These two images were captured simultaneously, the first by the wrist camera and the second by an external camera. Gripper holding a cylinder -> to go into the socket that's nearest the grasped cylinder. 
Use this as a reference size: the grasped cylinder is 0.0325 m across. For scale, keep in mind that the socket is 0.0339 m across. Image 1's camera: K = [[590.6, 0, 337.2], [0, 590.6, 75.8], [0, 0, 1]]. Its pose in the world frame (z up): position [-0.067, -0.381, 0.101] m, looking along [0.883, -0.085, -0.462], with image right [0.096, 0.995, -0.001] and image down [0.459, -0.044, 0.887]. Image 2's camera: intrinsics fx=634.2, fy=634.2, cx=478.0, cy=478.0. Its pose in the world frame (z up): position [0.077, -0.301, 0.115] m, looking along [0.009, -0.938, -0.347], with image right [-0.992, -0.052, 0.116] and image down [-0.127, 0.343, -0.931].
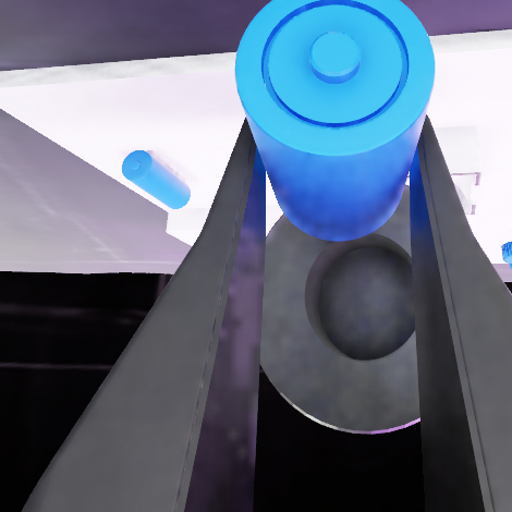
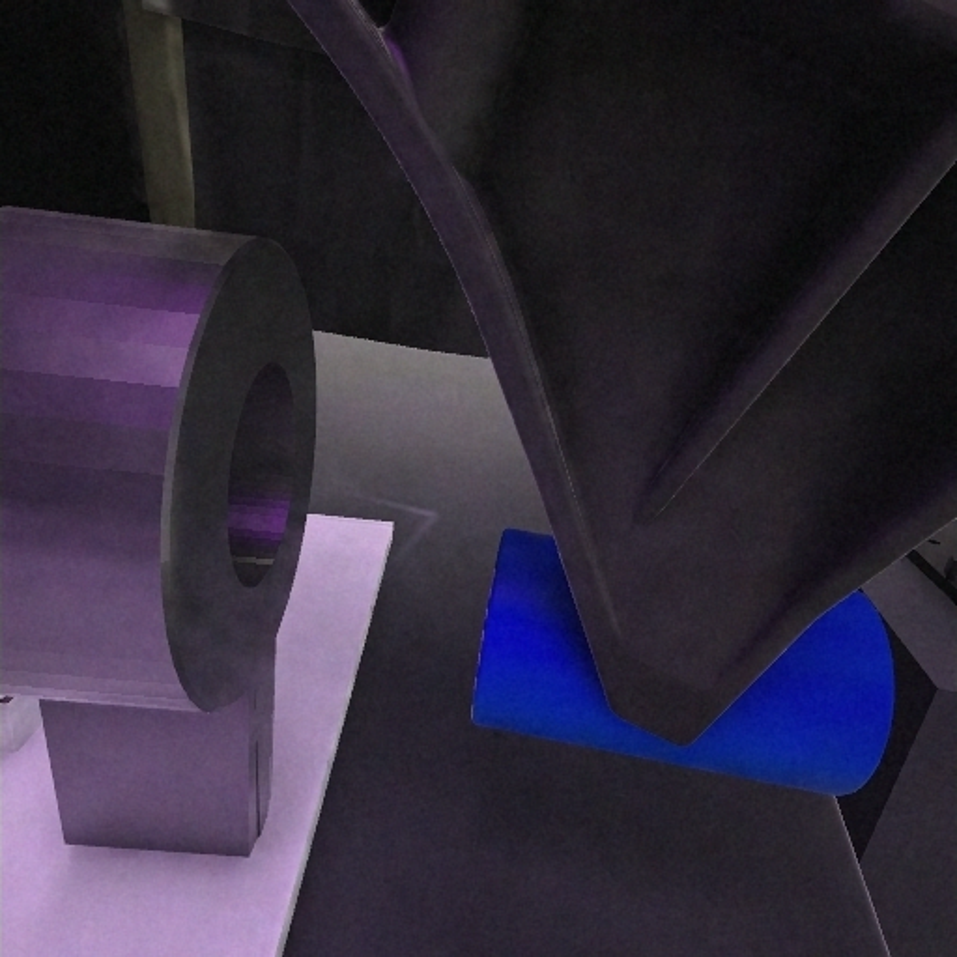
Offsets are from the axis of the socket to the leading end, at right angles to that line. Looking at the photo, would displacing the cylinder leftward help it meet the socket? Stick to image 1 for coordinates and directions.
No
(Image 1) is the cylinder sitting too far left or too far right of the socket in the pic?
too far left
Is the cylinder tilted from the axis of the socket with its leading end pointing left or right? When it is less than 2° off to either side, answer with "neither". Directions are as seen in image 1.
left
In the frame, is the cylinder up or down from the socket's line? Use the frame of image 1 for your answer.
It's up from the line in the frame.
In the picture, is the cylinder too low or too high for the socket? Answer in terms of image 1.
It's too high in the picture.
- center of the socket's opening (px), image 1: (363, 293)
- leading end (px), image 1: (338, 175)
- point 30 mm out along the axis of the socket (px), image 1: (347, 276)
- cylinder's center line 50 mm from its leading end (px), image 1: (335, 82)
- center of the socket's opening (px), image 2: (267, 475)
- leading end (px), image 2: (485, 621)
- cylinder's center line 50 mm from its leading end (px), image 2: (787, 677)
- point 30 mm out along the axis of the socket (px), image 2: (462, 495)
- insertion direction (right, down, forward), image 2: [-0.99, -0.10, -0.05]
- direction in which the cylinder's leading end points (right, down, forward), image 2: [-0.98, -0.16, 0.09]
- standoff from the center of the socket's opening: 37 mm
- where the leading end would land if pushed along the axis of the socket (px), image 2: (268, 601)
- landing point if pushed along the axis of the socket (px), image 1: (358, 212)
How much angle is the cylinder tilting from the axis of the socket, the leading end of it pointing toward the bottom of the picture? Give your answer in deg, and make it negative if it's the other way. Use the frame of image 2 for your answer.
-4
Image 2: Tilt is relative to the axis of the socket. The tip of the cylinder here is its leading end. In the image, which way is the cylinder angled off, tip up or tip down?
Tip up
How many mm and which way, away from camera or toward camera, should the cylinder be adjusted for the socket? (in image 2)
12 mm toward the camera.
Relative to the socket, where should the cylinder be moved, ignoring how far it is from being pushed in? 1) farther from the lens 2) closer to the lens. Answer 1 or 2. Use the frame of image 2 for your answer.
2
